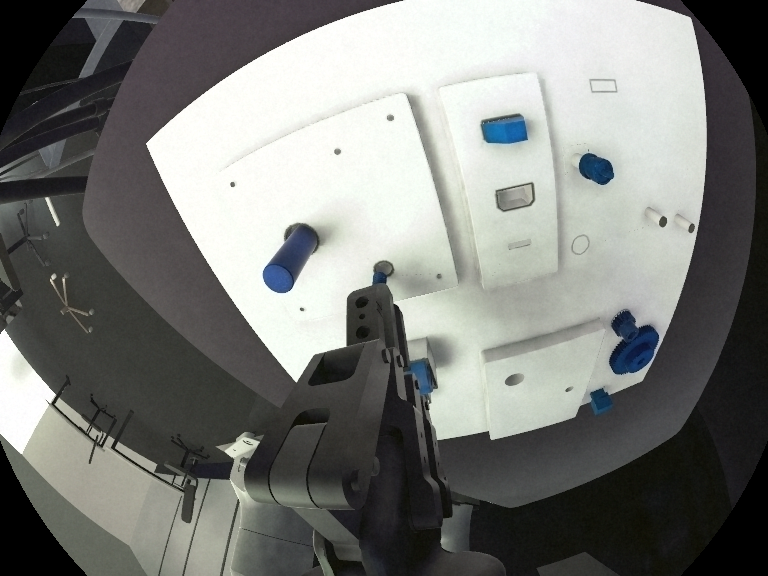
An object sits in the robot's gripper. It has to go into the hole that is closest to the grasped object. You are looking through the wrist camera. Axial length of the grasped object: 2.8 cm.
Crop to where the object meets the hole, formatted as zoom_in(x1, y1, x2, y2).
zoom_in(330, 210, 430, 310)
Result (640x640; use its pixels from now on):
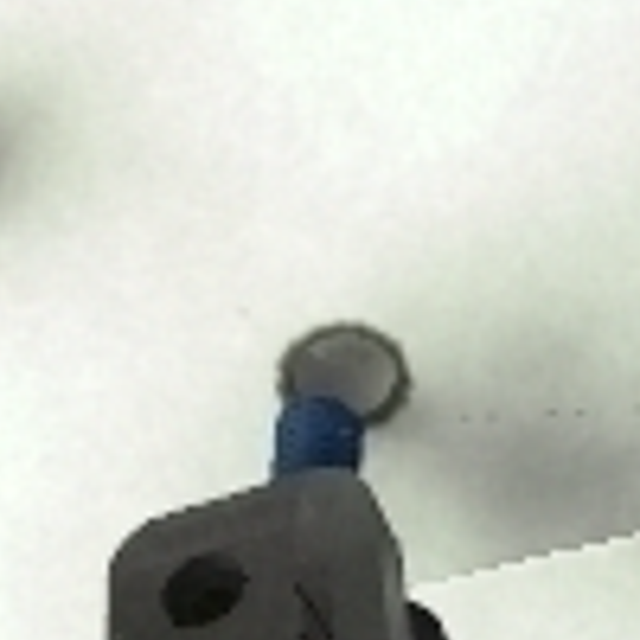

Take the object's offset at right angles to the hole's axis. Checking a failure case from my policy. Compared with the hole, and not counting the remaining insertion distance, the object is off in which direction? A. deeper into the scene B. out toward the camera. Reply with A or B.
A

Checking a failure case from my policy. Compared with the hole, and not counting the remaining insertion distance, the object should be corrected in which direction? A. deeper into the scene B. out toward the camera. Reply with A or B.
B

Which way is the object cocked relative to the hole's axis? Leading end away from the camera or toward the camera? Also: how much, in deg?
Unclear from this view: somewhere between 32° toward and 0°. I'd look again from closer, or from another side.

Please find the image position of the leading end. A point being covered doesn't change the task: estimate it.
(320, 423)

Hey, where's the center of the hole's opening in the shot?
(343, 381)

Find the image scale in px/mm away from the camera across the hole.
9.6

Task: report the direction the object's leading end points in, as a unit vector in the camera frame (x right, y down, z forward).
[0.06, -0.77, 0.64]

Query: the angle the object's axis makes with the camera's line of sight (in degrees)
48

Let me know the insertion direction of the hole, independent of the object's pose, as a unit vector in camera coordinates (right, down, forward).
[0.05, -0.58, 0.82]

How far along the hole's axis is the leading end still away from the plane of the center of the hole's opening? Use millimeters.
2.3 mm

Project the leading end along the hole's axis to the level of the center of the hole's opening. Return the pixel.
(321, 409)

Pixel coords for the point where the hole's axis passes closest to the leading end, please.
(342, 394)

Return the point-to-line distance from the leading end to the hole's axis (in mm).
3.6

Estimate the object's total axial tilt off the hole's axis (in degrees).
15
